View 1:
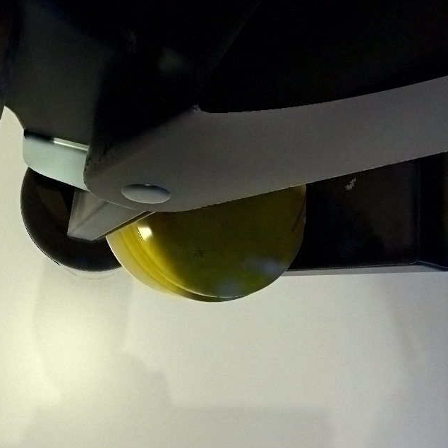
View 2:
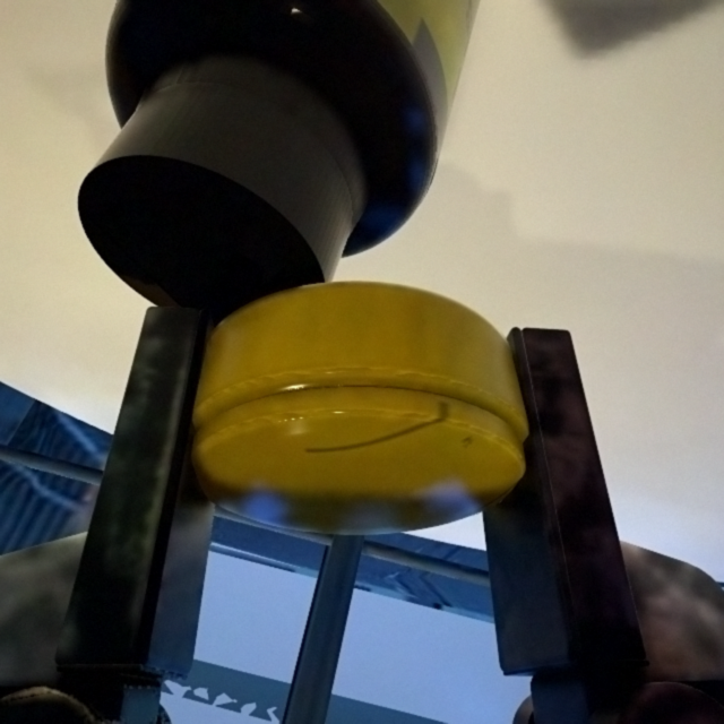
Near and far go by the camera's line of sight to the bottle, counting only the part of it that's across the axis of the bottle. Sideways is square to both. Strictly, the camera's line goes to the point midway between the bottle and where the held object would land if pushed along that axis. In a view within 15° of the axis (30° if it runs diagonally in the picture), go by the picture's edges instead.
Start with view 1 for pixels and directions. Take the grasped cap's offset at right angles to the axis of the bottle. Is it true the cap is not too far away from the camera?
Yes

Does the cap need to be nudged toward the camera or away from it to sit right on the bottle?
Away from it

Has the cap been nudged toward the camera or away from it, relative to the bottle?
Toward it

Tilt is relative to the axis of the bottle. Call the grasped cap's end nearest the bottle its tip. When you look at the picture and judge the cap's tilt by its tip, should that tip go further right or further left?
The tip should go further right.

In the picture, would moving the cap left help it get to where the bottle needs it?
Yes

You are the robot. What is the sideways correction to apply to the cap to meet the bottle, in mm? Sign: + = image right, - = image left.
-23 mm

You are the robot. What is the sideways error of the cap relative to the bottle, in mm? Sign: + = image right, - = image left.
+23 mm
